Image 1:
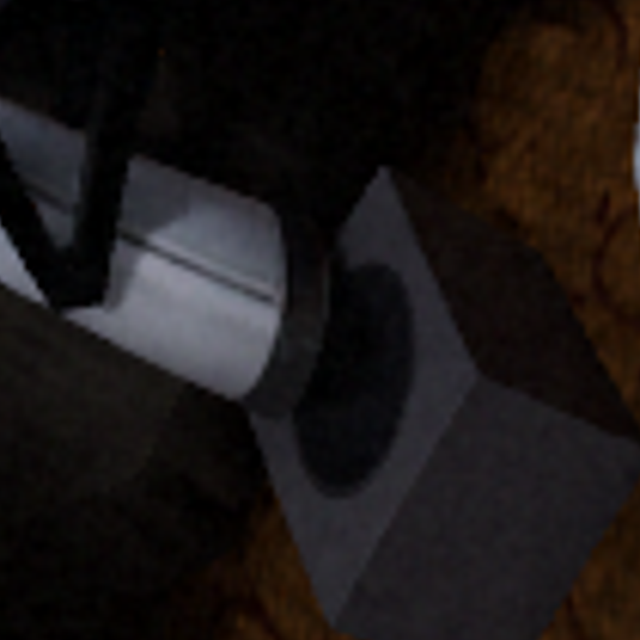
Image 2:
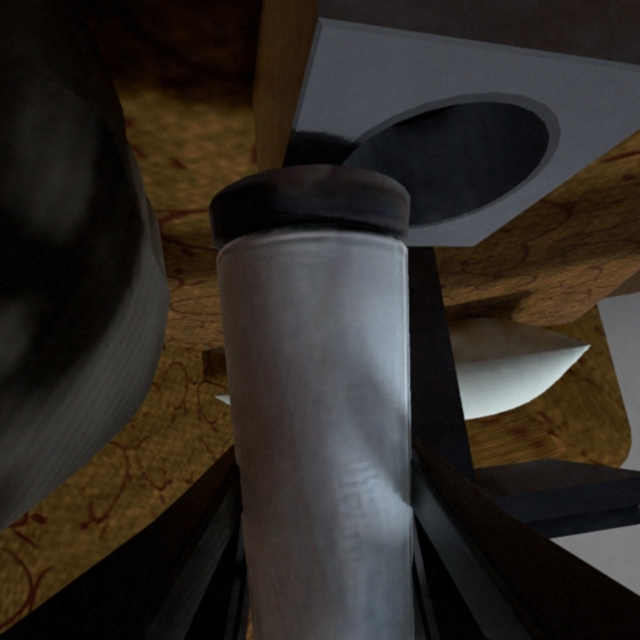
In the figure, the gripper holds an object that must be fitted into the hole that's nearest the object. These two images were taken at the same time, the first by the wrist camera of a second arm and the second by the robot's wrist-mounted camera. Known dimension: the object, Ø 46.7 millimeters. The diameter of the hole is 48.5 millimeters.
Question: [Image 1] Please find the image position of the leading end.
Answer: [285, 317]

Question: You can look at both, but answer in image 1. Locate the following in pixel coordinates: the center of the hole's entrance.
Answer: [352, 378]

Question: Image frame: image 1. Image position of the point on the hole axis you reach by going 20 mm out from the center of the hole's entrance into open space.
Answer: [282, 344]

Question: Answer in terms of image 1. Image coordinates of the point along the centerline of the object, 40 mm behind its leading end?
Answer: [142, 255]

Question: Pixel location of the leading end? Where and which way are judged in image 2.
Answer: [310, 214]

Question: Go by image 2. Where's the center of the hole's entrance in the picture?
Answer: [433, 179]

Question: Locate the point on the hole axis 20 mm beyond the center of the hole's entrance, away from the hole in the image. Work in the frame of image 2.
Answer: [448, 257]

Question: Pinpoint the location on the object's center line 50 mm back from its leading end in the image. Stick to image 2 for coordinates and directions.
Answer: [323, 430]

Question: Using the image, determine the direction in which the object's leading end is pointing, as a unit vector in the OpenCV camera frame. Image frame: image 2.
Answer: [-0.06, -0.99, 0.14]

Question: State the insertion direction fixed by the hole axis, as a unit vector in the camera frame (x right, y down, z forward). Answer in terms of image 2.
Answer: [-0.10, -0.97, 0.23]

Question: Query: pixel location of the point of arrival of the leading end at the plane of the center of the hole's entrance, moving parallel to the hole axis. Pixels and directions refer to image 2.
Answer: [308, 195]

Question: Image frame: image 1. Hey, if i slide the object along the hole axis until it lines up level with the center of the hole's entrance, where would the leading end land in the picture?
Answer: [302, 325]

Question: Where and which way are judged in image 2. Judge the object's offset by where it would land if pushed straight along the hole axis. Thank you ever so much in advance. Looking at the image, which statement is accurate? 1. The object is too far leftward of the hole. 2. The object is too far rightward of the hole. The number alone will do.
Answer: 1

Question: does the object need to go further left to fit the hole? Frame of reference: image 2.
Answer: no

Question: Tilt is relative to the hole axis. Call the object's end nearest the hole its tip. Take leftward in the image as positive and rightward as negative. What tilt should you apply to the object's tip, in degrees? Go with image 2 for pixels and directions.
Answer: 3°

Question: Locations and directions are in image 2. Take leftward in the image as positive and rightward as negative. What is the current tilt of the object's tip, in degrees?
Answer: -3°

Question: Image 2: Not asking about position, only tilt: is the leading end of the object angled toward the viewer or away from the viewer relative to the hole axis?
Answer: Toward
